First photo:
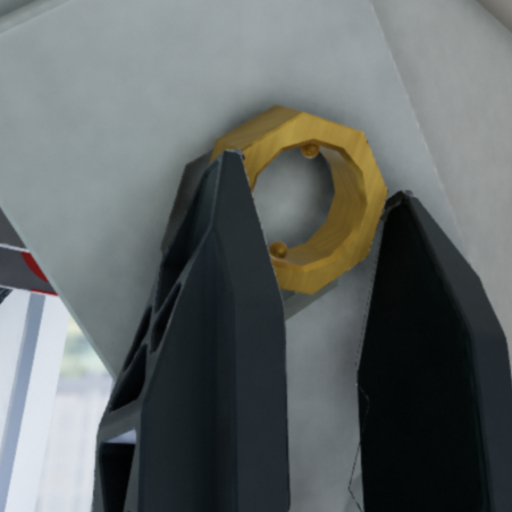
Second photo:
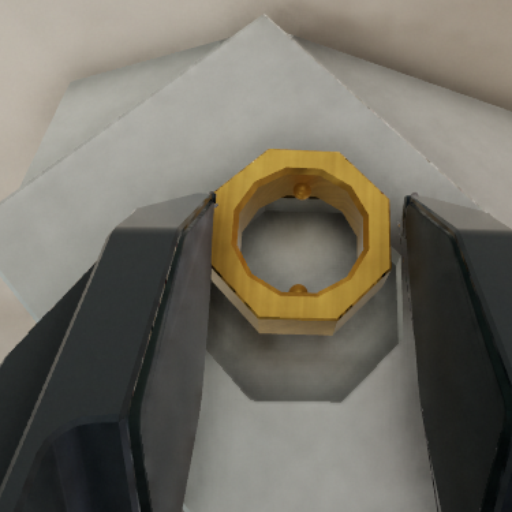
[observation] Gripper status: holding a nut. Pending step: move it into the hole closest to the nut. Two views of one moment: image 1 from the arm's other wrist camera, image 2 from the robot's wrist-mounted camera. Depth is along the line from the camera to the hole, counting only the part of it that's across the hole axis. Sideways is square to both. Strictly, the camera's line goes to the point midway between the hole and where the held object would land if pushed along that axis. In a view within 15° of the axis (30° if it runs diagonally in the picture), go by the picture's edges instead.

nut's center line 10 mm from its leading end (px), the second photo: (301, 229)
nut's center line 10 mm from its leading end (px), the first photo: (308, 206)
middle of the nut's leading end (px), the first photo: (280, 193)
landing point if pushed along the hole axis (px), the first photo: (276, 191)
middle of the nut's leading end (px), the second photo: (299, 251)
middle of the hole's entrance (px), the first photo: (266, 229)
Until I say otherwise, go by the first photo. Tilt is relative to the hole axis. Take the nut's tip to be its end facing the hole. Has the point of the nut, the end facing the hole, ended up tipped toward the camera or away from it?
Toward the camera
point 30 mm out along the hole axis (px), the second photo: (299, 227)
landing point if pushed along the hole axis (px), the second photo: (299, 254)
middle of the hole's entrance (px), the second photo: (300, 293)
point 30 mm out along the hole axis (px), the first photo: (352, 281)
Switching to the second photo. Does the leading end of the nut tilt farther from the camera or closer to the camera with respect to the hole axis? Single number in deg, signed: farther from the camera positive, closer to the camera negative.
0
